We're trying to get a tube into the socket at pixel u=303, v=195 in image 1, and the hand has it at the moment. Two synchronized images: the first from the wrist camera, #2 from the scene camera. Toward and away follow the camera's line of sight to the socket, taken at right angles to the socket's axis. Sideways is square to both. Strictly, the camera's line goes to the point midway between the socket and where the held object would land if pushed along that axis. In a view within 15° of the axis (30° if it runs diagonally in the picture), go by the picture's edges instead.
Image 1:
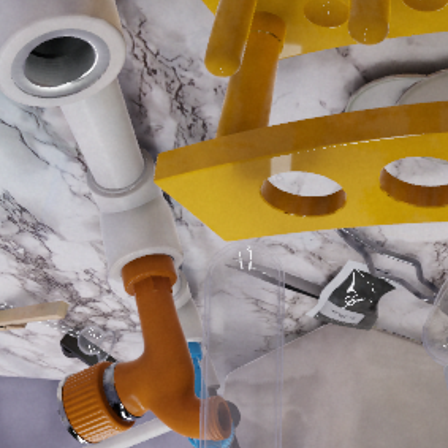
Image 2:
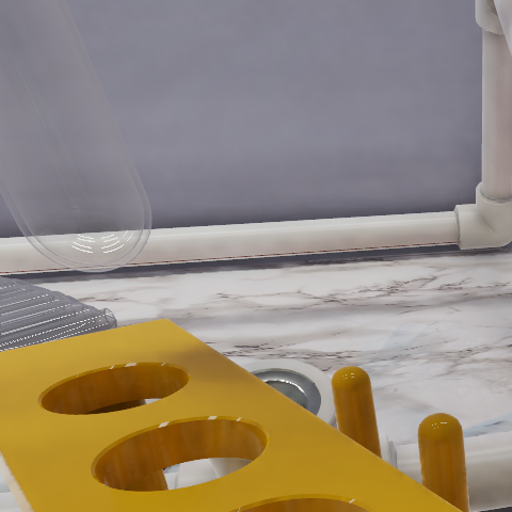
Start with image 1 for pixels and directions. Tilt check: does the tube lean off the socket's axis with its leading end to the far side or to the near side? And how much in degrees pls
near side, 7°
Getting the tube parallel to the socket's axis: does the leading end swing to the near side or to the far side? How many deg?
far side, 7°
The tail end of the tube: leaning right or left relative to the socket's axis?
right
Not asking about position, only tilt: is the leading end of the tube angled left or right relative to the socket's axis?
left
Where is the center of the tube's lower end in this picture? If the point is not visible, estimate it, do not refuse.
(246, 243)
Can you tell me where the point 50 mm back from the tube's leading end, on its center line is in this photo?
(240, 441)
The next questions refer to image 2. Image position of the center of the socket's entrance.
(117, 386)
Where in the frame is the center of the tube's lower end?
(111, 268)
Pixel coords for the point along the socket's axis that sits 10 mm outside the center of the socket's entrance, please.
(98, 328)
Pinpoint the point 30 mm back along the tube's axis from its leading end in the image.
(18, 70)
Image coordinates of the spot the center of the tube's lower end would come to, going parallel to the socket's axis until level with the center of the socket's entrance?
(138, 360)
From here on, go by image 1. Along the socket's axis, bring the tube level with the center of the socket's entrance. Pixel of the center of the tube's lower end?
(254, 188)
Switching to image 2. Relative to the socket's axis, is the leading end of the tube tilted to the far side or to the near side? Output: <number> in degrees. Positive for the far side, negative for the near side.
3
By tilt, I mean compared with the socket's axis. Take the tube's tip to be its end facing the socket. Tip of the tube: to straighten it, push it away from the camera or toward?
Toward
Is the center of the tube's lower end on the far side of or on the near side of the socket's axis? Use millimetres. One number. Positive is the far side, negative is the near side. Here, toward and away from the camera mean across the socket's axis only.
11.7
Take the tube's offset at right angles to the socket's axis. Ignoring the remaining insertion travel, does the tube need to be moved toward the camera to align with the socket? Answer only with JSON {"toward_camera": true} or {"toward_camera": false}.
{"toward_camera": true}
